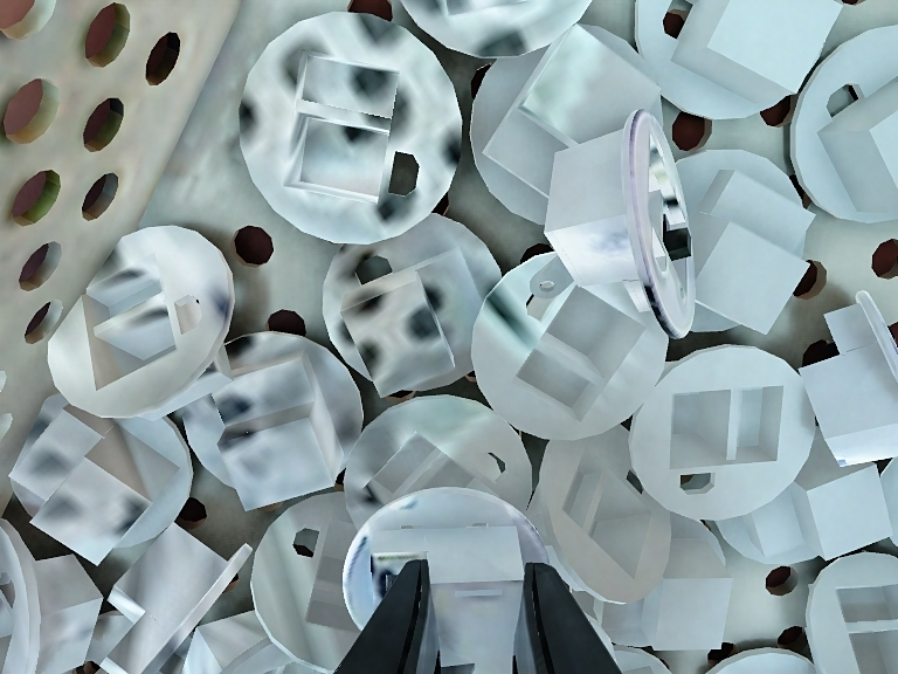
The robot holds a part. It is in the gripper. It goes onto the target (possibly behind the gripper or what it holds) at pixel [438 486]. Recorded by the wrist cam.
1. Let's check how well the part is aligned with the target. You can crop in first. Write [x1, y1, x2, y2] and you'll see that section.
[260, 184, 750, 674]
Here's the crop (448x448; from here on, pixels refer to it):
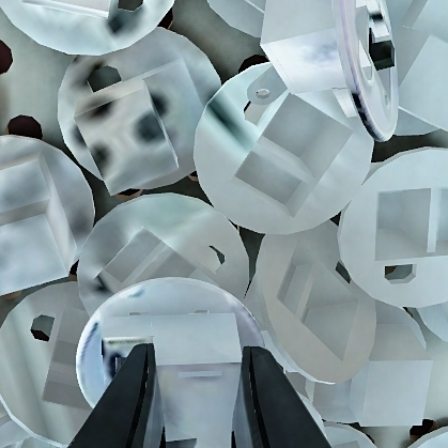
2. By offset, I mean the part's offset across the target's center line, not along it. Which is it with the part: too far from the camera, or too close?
Too far from the camera, 10.0 mm.
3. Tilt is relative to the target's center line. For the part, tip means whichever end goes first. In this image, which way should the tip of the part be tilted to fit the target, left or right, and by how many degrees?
Left, 2 degrees
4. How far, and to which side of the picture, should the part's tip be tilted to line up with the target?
2° to the left
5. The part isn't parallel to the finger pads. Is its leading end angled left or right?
left
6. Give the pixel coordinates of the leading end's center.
(171, 356)
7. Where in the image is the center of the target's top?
(164, 276)
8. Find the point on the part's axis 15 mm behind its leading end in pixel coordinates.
(174, 416)
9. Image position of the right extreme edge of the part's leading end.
(263, 347)
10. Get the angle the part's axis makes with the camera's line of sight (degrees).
36
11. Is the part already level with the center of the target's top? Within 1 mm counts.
no
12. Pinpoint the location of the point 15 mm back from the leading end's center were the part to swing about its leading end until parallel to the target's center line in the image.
(176, 416)
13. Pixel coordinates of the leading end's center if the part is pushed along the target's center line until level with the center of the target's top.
(168, 322)
